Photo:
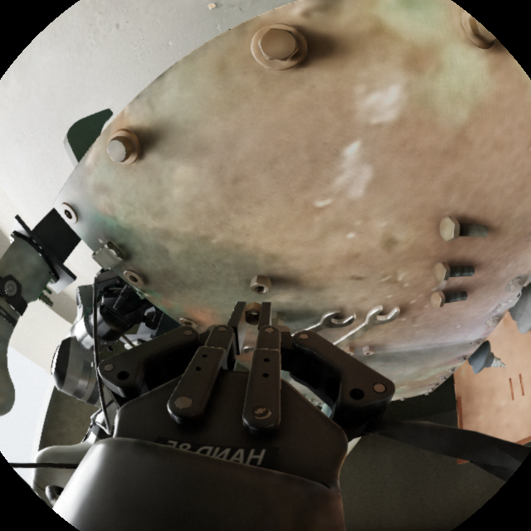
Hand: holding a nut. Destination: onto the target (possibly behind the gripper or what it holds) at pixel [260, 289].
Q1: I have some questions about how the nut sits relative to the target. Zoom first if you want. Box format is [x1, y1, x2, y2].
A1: [210, 260, 310, 360]
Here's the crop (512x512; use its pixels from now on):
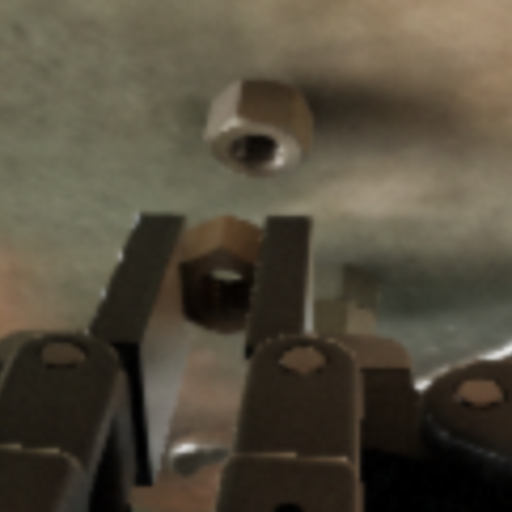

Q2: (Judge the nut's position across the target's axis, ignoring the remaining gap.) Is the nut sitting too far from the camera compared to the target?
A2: Yes

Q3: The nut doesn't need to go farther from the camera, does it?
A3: No, it doesn't.

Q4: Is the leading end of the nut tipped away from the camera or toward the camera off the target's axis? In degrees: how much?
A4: 20.7° away

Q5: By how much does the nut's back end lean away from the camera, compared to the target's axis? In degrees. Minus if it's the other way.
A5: -20.7

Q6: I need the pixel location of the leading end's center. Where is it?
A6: (229, 256)

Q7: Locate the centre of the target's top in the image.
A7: (256, 152)

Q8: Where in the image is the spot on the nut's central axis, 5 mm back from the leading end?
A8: (225, 278)

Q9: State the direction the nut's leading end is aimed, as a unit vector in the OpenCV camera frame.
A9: [0.06, -0.45, 0.89]

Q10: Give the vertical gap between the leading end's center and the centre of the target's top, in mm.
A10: 18

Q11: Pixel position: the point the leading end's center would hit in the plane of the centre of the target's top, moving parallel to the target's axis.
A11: (244, 158)

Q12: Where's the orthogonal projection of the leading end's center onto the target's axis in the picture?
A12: (241, 251)
